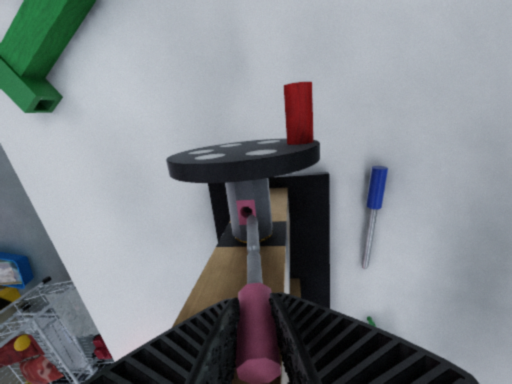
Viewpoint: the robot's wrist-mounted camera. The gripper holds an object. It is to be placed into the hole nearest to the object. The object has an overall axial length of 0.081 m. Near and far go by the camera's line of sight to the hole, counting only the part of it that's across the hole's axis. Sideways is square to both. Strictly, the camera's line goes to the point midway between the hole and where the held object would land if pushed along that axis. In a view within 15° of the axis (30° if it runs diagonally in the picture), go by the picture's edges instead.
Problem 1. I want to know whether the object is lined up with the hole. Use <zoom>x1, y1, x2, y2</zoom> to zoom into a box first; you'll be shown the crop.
<zoom>200, 170, 300, 270</zoom>
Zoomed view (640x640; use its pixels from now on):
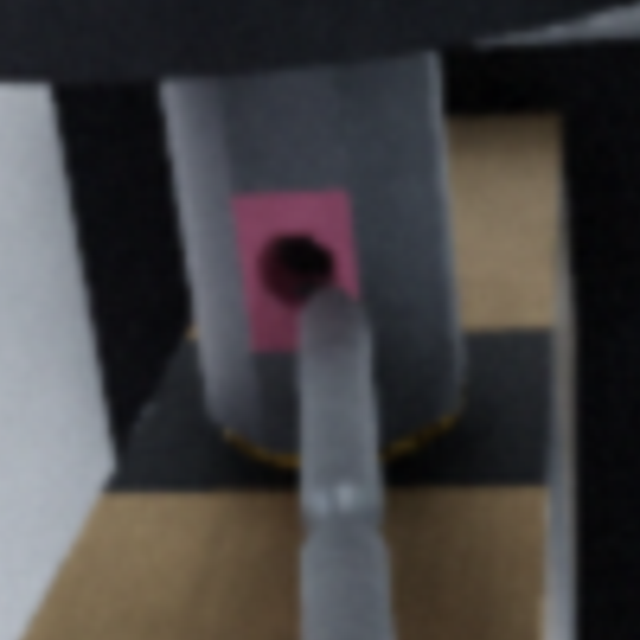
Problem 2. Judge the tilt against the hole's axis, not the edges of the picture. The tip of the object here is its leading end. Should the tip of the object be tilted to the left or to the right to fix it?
The tip should be tilted to the right.
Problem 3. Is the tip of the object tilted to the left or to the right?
The tip is tilted to the left.
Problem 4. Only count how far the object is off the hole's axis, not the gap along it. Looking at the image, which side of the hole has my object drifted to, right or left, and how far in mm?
Right, 3.8 mm
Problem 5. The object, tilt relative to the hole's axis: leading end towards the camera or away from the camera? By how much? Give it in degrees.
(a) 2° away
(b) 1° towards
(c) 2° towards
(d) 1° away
c
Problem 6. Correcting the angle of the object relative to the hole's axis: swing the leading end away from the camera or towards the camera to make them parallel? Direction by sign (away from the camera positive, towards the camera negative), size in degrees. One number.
2
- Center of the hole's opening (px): (298, 271)
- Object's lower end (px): (332, 299)
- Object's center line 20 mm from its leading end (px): (338, 431)
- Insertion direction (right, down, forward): [0.14, -0.32, 0.94]
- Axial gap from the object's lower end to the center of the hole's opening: 4.7 mm
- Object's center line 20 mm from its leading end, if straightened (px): (293, 406)
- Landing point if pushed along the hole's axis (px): (339, 278)
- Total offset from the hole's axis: 3.9 mm
